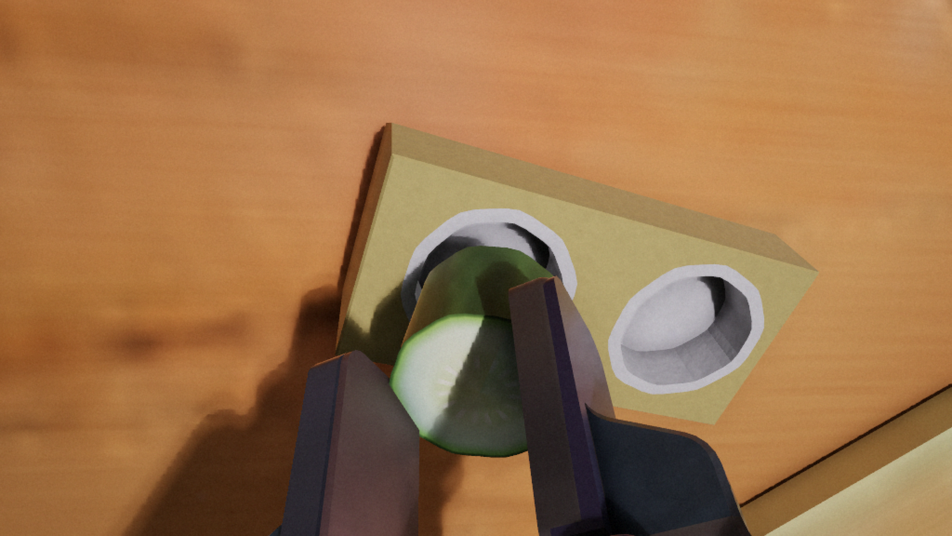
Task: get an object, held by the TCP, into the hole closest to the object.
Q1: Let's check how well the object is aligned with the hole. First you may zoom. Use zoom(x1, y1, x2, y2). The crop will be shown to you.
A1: zoom(350, 150, 650, 450)
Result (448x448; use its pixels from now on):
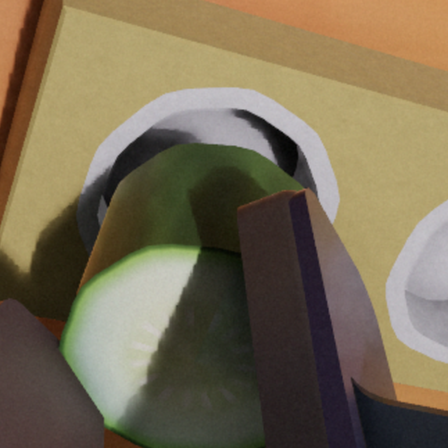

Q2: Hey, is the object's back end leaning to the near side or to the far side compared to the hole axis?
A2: Near side

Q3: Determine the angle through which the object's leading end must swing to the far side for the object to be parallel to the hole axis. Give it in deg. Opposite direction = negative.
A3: -4

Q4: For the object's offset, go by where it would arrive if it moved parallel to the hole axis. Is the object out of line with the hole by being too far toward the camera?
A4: Yes

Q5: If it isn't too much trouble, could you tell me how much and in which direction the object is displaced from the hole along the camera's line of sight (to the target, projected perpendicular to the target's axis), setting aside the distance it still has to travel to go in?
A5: 3 mm toward the camera

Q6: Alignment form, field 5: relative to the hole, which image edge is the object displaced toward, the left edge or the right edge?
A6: Left edge

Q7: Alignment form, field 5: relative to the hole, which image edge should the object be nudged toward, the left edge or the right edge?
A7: Right edge

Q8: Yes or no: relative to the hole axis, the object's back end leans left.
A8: Yes
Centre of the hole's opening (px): [208, 207]
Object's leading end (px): [213, 247]
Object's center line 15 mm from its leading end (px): [201, 317]
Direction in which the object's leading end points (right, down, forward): [0.12, -0.49, 0.87]
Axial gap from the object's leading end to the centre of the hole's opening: 14 mm
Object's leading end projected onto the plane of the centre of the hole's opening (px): [199, 193]
